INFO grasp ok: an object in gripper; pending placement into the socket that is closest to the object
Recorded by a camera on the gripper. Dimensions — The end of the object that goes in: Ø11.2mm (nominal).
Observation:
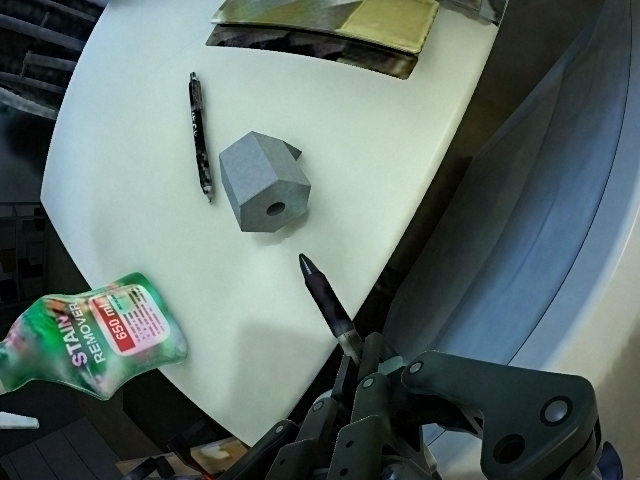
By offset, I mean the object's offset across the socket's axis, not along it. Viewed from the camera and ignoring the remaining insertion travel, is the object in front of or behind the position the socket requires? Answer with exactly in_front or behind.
behind

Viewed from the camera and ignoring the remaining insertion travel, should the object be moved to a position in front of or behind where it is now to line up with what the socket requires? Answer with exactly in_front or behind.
in_front

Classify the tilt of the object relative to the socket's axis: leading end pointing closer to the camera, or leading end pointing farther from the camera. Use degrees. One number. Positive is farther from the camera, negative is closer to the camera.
3

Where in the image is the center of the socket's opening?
[275, 209]

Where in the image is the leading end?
[300, 254]

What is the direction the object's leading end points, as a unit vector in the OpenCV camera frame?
[-0.46, -0.76, 0.45]

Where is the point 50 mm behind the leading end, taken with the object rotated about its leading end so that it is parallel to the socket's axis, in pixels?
[346, 337]

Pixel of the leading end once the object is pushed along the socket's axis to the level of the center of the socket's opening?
[277, 210]

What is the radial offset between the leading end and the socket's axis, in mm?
2.2 mm
